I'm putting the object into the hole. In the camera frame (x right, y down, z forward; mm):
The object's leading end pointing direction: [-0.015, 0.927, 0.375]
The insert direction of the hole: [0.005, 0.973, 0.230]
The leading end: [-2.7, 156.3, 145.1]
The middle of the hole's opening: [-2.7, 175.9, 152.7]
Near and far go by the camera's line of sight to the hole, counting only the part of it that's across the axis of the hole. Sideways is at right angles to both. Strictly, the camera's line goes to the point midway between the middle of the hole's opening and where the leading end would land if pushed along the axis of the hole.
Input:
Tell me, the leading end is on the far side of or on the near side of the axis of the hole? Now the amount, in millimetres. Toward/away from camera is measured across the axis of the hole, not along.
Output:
3 mm to the near side

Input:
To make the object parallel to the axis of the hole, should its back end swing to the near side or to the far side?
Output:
Far side

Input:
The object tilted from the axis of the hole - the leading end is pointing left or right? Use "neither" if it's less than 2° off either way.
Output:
neither
